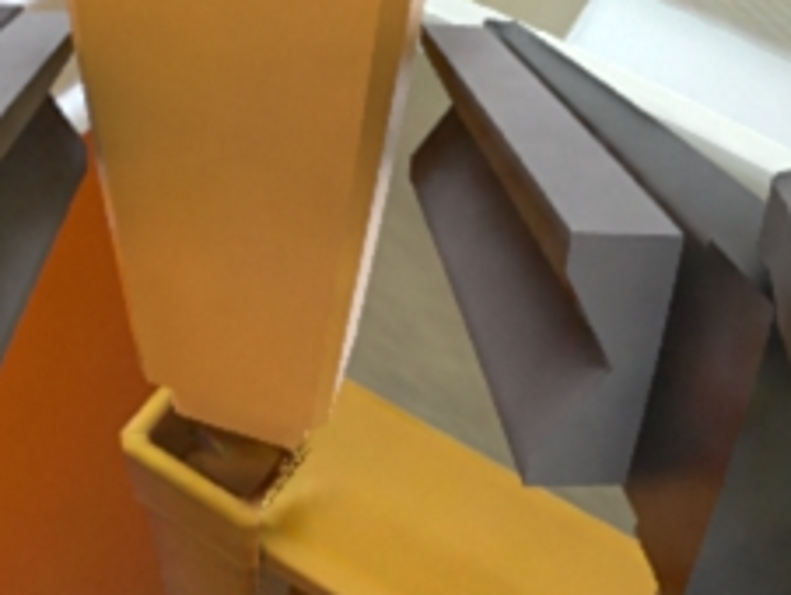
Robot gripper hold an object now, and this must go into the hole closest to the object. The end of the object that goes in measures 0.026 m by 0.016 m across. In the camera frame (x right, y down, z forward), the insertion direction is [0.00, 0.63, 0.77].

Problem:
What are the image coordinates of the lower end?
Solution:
(247,394)
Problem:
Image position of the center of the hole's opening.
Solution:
(215,442)
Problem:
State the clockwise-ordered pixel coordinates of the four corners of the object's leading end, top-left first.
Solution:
(197,339), (325,377), (301,451), (169,411)
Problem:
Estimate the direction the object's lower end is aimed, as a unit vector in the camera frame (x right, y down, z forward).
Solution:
[-0.01, 0.53, 0.85]
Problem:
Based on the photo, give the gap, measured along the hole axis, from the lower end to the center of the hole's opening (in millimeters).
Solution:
28
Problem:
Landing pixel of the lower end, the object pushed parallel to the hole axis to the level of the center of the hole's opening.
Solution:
(247,459)
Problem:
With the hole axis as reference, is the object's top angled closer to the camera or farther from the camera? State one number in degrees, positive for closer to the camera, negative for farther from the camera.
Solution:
7
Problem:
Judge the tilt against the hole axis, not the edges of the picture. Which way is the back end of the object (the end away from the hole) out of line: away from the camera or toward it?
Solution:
Toward it
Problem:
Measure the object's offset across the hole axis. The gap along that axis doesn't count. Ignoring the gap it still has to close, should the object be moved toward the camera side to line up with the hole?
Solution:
No
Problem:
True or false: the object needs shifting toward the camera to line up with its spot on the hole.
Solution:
False
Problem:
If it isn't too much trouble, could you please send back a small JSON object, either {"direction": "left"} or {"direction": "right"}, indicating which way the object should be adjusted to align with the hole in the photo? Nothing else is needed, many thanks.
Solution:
{"direction": "left"}
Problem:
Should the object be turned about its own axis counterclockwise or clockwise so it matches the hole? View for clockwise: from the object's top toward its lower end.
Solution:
clockwise
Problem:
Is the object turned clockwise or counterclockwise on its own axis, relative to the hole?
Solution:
counterclockwise
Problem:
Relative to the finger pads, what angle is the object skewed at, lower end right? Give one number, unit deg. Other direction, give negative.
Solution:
1
